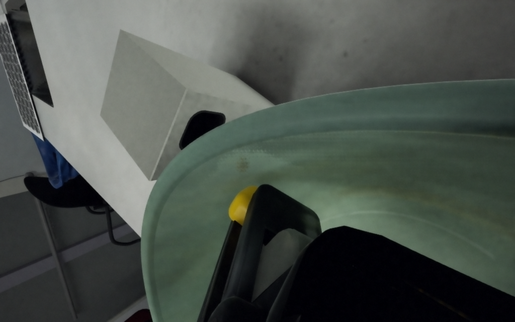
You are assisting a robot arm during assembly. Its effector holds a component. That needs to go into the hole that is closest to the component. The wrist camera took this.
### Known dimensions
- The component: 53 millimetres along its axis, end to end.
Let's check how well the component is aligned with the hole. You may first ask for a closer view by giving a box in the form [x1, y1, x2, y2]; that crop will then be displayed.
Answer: [100, 70, 280, 250]
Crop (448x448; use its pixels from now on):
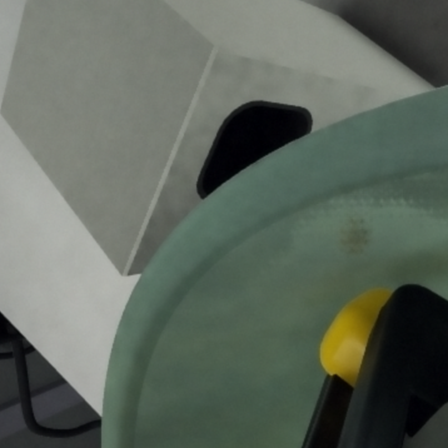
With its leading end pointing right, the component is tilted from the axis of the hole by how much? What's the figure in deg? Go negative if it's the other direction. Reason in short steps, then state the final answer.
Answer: Leading end at (343,315)
10 mm back along its center line: (400,364)
If it were straight, that would be at (394,369)
The difference has a component of 7.7 px right
At about 7.89 px/mm, that's 7.7 / 7.89 = 1.0 mm
Its tail end leans asin(1.0 / 10) = 6° that way, so its leading end points left
Answer: -6
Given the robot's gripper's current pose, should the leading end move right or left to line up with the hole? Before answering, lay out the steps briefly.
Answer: Leading end at (343,315), hole at (257,154)
Gap along the axis ≈ 29.8 mm
Pushed straight in, it lands at (218,182)
Its miss has a component of 47.9 px left
Scale that way ≈ 6.4 px/mm
Offset = 47.9 / 6.4 = 7.5 mm
Answer: right
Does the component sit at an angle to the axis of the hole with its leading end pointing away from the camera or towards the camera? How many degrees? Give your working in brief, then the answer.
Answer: If it were straight, the component would be seen about 71° from end-on
It's seen about 79° from end-on
Its tail end leans 79 - 71 = 8° away from the camera, so its leading end points towards the camera
Answer: 8° towards
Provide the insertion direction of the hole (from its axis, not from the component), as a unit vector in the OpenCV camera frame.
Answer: [-0.69, -0.63, 0.37]
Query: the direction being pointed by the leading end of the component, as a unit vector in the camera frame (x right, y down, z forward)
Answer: [-0.77, -0.60, 0.22]
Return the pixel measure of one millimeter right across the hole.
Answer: 6.3
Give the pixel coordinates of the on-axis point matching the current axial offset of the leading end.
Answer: (384,278)
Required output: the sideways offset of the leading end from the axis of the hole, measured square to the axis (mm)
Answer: 7.6
